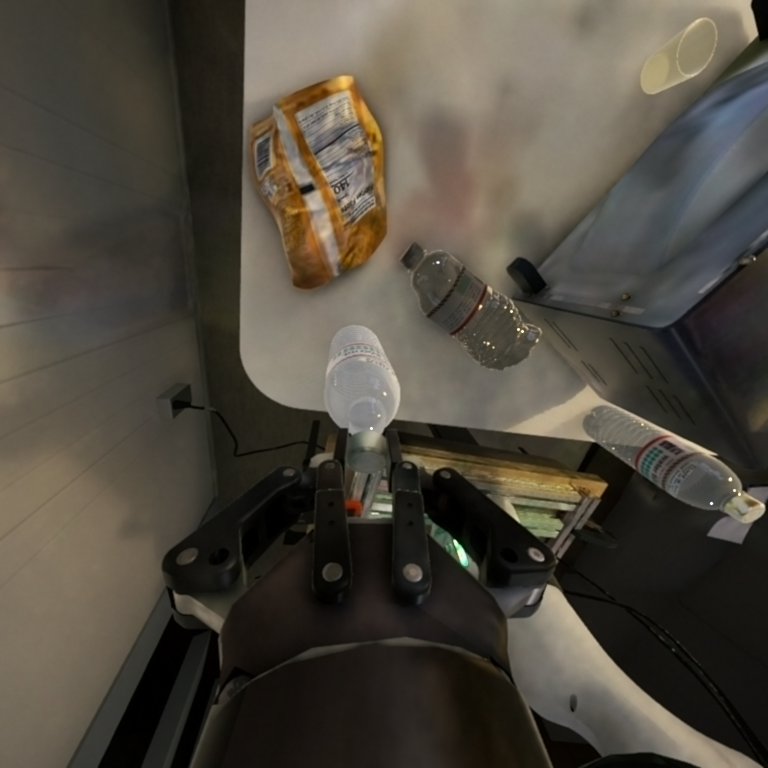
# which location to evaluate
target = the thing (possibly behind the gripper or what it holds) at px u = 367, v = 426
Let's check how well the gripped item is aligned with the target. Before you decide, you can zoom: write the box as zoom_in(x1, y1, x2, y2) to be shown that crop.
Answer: zoom_in(320, 380, 420, 480)
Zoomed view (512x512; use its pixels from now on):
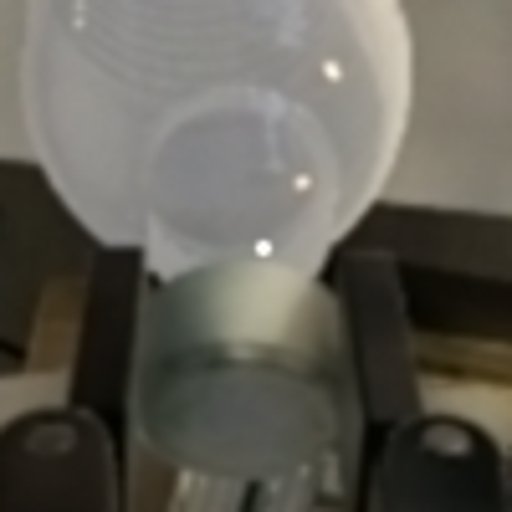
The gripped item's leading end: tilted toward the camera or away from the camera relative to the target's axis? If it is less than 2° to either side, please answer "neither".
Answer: toward
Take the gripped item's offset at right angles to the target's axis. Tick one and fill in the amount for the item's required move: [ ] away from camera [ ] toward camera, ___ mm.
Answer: Toward camera, 9.9 mm
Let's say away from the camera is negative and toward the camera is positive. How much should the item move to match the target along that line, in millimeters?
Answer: +9.9 mm
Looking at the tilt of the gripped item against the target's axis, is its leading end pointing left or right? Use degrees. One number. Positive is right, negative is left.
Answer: 8.0
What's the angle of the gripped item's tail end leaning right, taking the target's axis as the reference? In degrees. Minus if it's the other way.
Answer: -8.0
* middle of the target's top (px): [240, 237]
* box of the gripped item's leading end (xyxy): [138, 260, 346, 396]
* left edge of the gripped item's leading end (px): [139, 337]
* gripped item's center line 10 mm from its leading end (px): [241, 395]
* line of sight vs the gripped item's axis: 50.5°
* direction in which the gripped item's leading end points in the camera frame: [-0.02, -0.62, 0.79]
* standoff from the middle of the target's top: 6.8 mm
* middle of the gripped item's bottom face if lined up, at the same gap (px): [245, 266]
